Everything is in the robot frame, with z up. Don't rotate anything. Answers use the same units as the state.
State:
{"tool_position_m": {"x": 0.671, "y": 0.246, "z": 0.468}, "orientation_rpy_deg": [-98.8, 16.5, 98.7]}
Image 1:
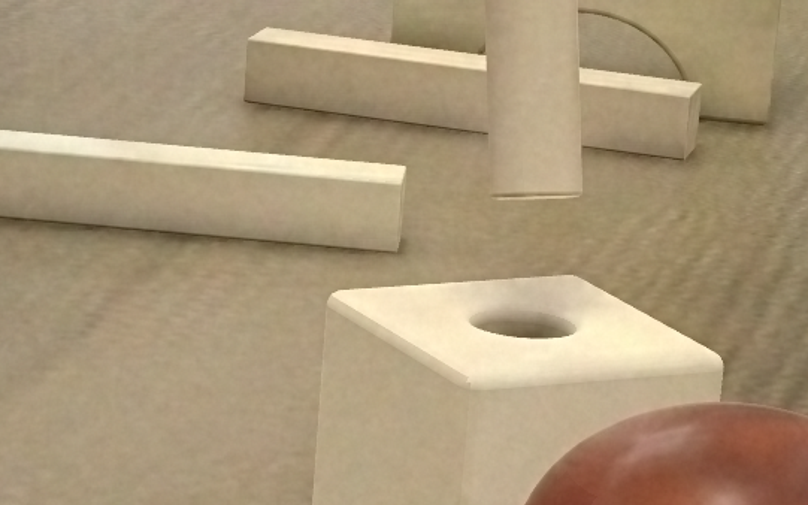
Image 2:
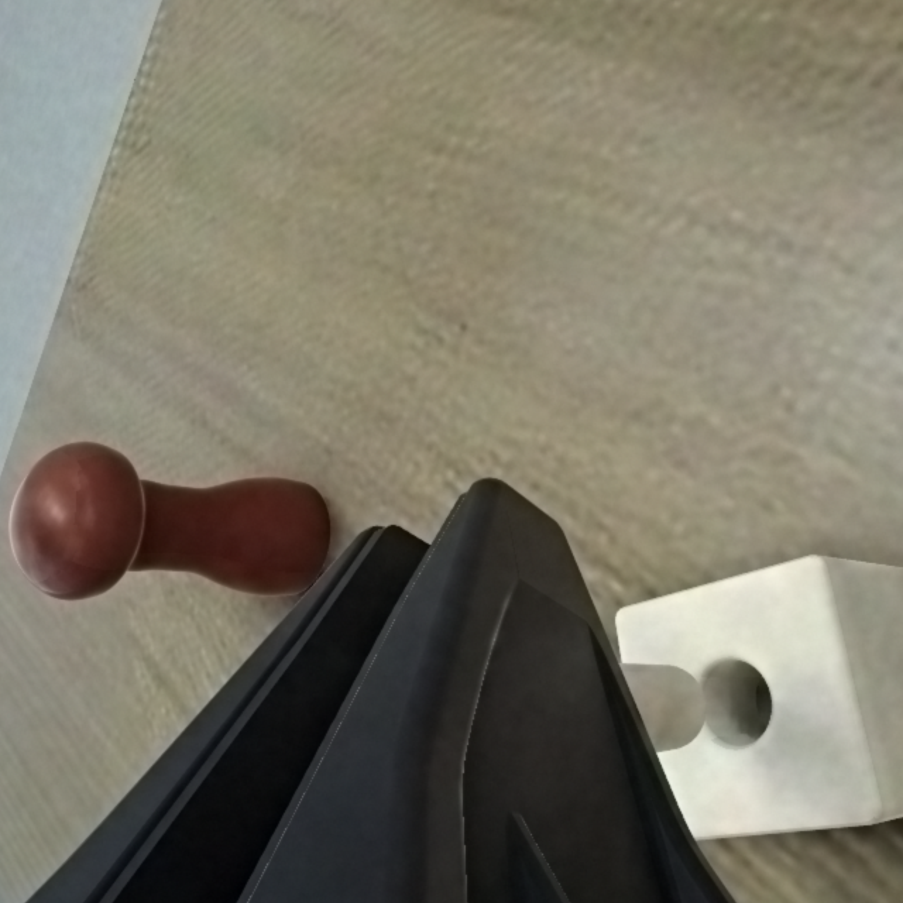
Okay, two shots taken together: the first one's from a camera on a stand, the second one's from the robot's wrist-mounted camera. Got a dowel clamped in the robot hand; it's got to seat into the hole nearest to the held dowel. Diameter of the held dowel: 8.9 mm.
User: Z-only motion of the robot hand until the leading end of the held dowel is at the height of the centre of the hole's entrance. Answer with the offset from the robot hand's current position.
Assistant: {"x": 0.000, "y": 0.000, "z": -0.012}

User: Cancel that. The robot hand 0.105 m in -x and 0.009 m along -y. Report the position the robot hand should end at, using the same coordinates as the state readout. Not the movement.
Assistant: {"x": 0.566, "y": 0.237, "z": 0.468}
